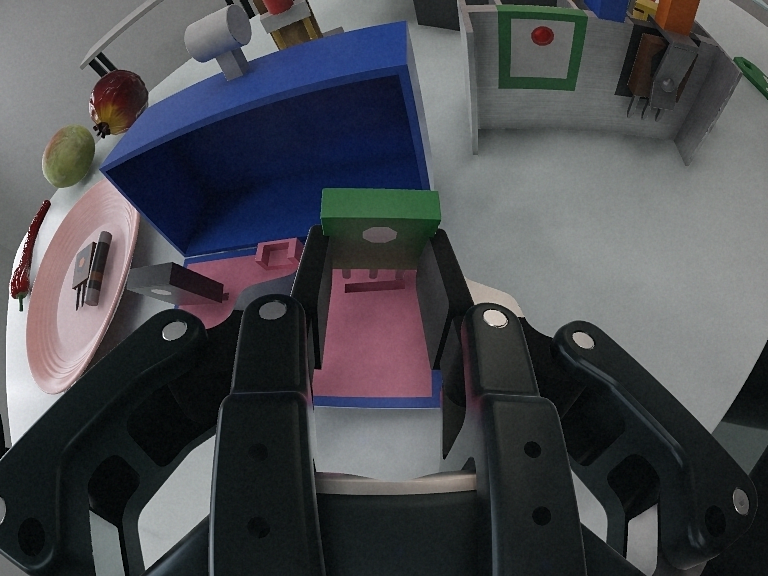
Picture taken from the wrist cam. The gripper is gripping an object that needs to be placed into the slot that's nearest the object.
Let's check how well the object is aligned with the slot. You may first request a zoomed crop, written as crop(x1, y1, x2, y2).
crop(210, 170, 420, 380)
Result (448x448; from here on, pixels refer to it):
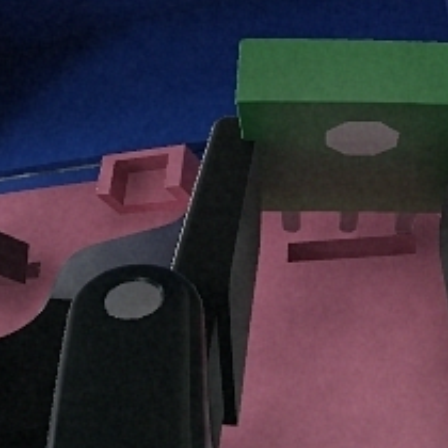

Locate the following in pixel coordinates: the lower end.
[346, 230]

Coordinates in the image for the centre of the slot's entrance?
[350, 248]

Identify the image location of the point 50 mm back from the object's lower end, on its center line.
[363, 87]

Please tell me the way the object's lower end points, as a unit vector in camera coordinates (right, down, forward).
[-0.07, 0.32, 0.94]

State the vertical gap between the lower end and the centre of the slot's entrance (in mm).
3 mm

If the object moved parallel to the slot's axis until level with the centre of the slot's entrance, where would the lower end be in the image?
[351, 237]

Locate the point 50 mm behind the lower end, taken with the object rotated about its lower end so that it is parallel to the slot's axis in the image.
[247, 80]

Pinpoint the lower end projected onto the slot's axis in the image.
[345, 241]

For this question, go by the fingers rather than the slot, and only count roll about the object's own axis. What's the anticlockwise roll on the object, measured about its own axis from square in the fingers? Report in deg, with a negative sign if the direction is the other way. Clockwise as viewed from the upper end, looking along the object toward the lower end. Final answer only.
2

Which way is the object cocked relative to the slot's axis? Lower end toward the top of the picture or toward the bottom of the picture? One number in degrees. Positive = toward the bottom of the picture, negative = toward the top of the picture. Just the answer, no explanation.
-2

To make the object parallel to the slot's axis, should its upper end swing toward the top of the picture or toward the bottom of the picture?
up

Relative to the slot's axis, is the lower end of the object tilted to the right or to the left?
left

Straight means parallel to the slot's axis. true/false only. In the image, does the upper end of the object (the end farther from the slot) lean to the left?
false

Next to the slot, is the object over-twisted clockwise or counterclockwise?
counterclockwise

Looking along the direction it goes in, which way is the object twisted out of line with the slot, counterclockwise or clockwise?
It's twisted 2° counterclockwise out of line.

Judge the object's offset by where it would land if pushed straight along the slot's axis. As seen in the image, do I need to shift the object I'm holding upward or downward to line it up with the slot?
downward

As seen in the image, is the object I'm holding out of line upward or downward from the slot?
upward
